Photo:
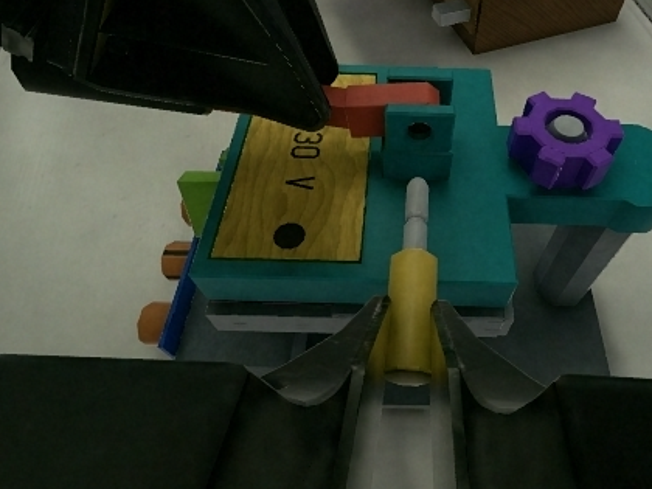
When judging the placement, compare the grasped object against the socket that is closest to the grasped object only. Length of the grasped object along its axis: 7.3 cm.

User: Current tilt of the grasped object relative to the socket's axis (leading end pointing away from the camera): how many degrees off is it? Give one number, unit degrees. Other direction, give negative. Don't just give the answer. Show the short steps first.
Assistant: Leading end at [418, 181]
50 mm back along its center line: [411, 304]
If it were straight, that would be at [415, 305]
The difference has a component of 1.3 px nearer to the camera
At about 1.3 px/mm, that's 1.3 / 1.3 = 1.0 mm
Its rear end leans asin(1.0 / 50) = 1° that way, so its leading end points further from the camera
Answer: 1
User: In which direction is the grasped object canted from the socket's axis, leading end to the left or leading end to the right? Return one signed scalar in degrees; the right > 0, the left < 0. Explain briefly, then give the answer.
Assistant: Leading end at [418, 181]
50 mm back along its center line: [411, 304]
If it were straight, that would be at [415, 305]
The difference has a component of 3.2 px to the left
At about 3.2 px/mm, that's 3.2 / 3.2 = 1.0 mm
Its rear end leans asin(1.0 / 50) = 1° that way, so its leading end points to the right
Answer: 1
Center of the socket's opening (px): [419, 134]
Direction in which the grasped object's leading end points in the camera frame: [0.05, -0.82, 0.58]
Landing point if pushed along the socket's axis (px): [419, 130]
